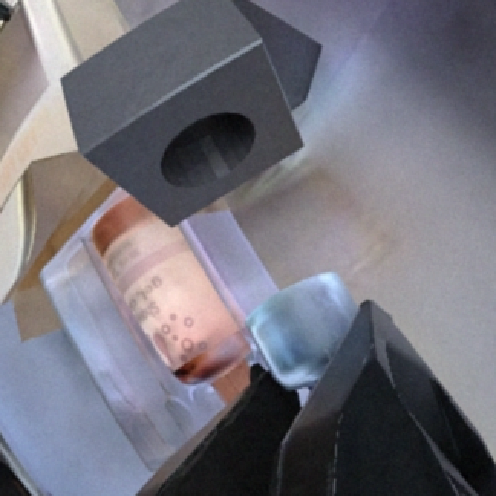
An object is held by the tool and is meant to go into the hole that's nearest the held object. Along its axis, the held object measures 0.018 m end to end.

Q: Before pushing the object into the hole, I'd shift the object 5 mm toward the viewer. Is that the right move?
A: Yes. It's already straight, so go ahead.
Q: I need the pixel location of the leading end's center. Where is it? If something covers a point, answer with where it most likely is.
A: (292, 301)
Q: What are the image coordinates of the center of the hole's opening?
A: (208, 152)
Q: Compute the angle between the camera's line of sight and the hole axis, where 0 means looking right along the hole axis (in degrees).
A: 53
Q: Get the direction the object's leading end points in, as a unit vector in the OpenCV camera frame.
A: [-0.46, -0.75, 0.48]
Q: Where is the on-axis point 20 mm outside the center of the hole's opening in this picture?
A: (256, 240)
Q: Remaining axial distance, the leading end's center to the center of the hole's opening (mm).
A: 30 mm
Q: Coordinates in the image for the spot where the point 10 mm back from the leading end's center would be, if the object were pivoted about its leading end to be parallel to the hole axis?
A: (322, 354)
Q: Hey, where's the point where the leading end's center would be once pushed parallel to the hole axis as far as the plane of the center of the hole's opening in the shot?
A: (216, 165)
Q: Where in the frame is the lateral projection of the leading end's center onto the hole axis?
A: (287, 294)
